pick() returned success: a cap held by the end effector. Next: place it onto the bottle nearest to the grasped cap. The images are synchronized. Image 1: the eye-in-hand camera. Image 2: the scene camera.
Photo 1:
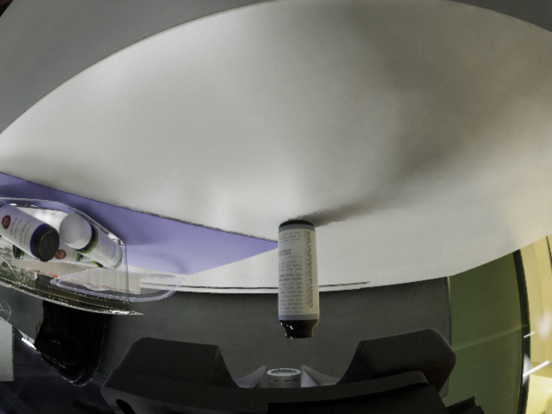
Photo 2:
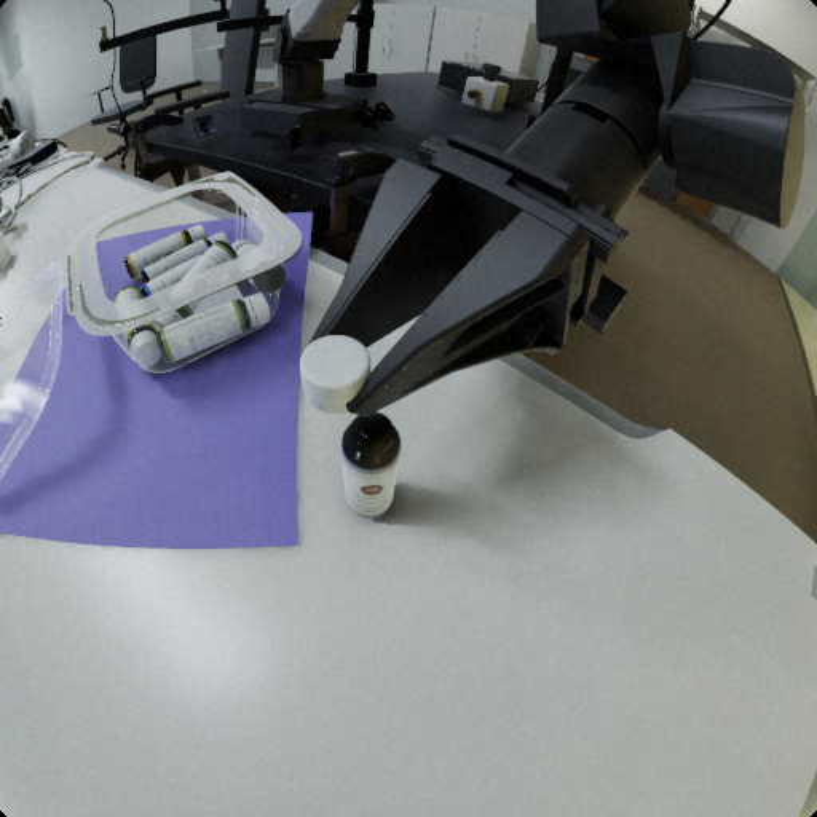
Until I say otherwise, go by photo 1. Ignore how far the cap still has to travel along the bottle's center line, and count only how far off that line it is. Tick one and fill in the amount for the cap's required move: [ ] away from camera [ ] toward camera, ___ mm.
Toward camera, 7.7 mm

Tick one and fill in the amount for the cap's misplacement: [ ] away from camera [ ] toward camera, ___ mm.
Away from camera, 7.7 mm

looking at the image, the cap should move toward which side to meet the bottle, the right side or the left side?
the right side

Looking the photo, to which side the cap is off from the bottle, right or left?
Left
